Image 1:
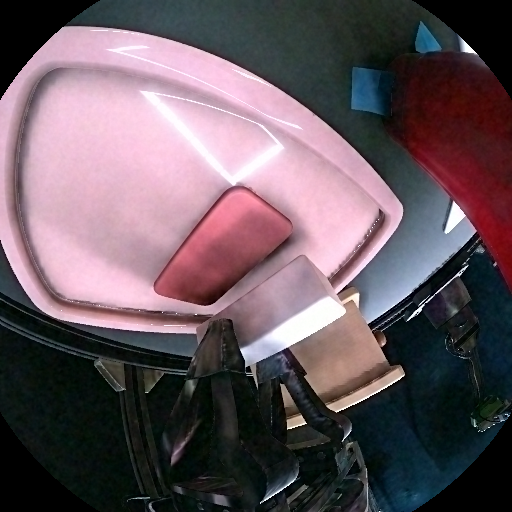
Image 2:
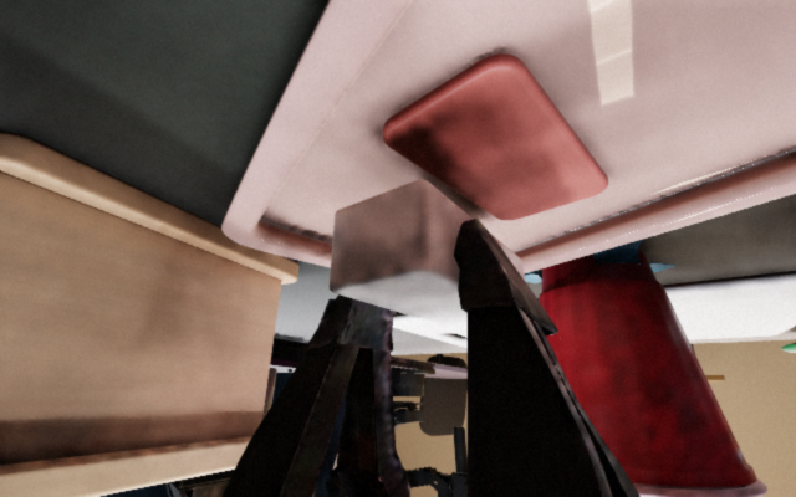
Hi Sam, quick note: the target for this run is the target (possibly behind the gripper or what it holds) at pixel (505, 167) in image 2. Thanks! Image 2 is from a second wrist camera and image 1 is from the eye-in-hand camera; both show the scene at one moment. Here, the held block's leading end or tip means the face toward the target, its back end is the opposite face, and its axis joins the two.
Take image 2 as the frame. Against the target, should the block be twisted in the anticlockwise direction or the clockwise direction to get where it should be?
anticlockwise
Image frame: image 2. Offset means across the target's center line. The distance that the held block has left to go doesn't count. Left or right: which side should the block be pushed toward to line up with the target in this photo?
right
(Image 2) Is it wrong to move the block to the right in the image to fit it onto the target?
No
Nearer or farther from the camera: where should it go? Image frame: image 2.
nearer
